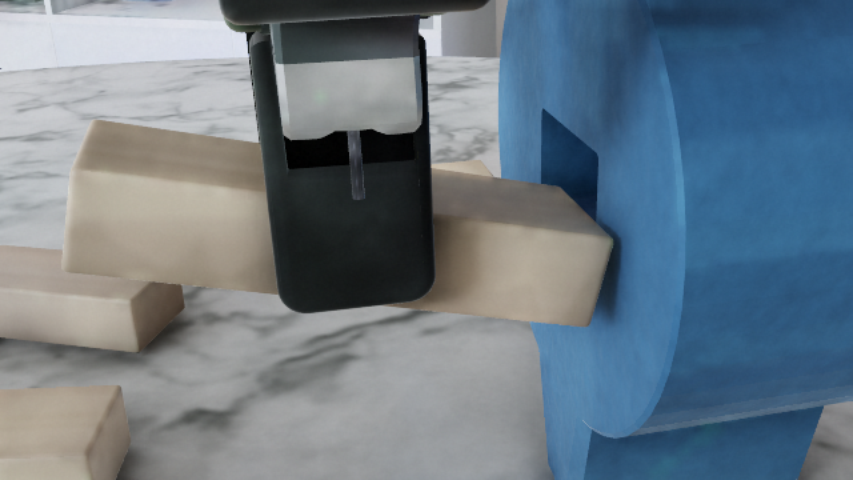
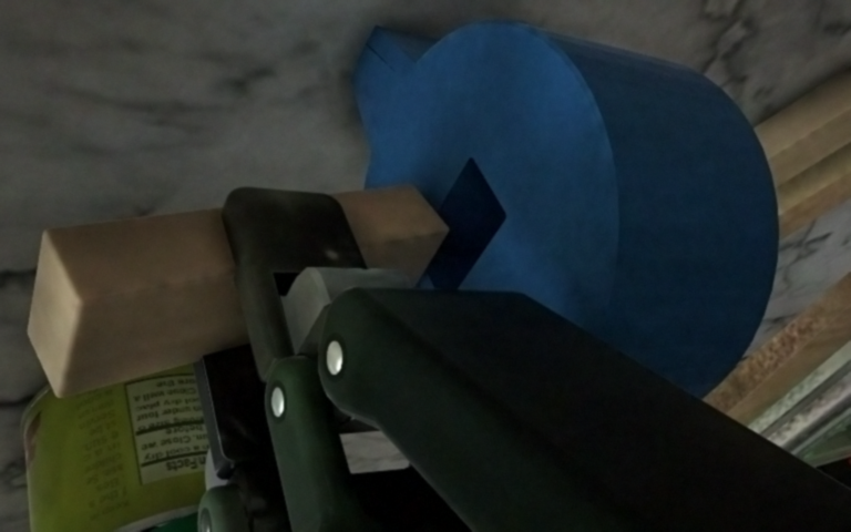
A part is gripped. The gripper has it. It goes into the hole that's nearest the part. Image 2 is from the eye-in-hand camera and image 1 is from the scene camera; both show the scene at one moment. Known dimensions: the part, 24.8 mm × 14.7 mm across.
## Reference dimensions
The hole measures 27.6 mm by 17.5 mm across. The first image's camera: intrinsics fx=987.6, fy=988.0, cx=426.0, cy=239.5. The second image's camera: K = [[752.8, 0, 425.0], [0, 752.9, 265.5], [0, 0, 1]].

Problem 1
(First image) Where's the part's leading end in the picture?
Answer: [575, 253]
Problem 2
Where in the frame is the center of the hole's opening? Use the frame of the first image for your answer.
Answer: [566, 179]
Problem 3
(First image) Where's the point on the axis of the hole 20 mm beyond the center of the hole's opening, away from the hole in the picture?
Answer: [450, 191]
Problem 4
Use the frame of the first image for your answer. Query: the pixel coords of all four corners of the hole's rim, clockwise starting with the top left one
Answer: [541, 107], [598, 154], [594, 259], [540, 199]
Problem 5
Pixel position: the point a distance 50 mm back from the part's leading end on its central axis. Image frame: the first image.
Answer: [260, 213]
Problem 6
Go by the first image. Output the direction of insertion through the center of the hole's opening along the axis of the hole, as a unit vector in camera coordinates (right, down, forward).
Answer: [0.98, -0.11, 0.18]
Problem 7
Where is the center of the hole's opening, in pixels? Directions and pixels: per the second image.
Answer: [457, 233]
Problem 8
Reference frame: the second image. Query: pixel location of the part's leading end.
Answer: [408, 245]
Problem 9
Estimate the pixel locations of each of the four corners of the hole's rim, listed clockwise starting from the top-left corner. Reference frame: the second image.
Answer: [471, 155], [507, 216], [444, 308], [415, 248]
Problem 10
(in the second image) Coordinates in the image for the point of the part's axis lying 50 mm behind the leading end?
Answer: [202, 287]
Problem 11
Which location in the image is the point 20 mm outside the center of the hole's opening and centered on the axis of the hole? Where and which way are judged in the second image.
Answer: [373, 229]
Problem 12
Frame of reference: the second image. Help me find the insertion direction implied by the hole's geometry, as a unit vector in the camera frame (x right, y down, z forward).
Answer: [0.83, 0.01, 0.55]
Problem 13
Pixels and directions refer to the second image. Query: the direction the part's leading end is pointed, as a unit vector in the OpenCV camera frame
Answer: [0.71, -0.16, 0.68]
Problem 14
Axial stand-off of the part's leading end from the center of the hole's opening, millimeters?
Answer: 2.7 mm
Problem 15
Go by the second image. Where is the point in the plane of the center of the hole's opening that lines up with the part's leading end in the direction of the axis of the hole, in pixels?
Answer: [419, 246]
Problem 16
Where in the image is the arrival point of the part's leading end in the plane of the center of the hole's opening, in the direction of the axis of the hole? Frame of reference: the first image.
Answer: [591, 251]
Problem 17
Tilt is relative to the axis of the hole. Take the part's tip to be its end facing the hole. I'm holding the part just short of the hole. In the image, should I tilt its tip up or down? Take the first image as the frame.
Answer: Up
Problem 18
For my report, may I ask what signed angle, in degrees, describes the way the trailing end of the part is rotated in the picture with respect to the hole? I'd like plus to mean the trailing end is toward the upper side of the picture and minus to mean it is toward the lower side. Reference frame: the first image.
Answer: +13°
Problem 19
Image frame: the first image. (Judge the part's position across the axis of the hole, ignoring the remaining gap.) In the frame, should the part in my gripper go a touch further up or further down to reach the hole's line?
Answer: up
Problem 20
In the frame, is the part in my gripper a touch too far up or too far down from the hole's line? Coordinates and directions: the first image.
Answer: down
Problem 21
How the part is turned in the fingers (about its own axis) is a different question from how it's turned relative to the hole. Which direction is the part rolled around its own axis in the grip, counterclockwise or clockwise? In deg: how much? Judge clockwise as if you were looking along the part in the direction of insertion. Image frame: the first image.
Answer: Counterclockwise, 2°
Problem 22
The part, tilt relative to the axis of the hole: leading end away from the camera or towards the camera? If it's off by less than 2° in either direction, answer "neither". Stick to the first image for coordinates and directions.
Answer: Away
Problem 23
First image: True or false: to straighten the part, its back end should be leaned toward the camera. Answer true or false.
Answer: false
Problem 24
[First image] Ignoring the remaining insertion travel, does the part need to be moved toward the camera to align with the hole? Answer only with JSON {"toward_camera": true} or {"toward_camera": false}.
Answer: {"toward_camera": false}
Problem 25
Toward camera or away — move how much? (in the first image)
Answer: 8.2 mm away from the camera.
